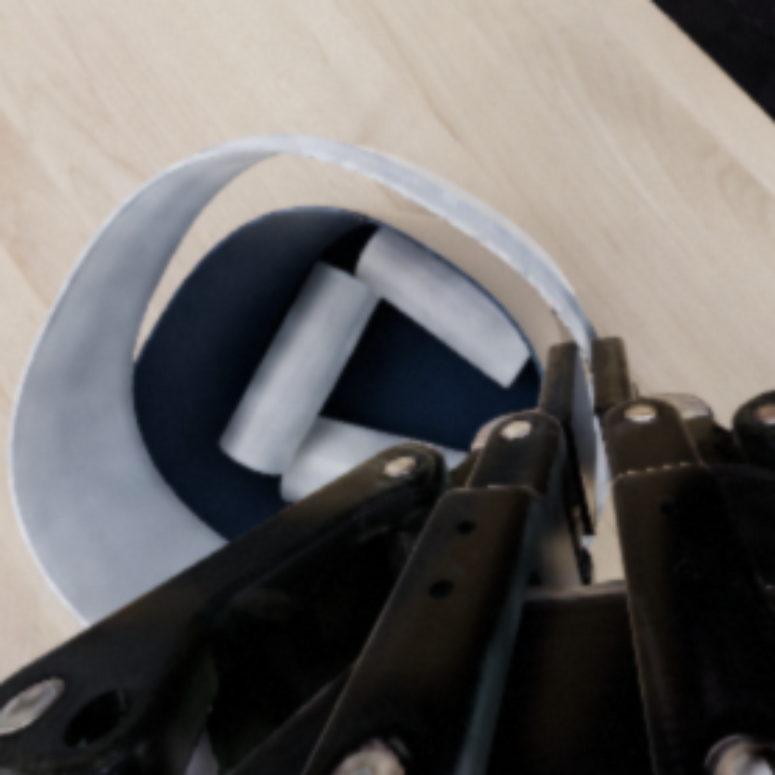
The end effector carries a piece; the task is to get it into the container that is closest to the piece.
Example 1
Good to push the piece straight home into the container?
No. Swing the piece's tail end 3° to the left and 10° toward the top of the picture, pivoting on its leading end. Move the piece 15.0 mm to the left and 20.9 mm toward the bottom of the picture. Then slide it straight in.
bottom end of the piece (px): (352, 381)
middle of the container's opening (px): (322, 438)
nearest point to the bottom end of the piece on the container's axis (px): (300, 455)
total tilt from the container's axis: 10°
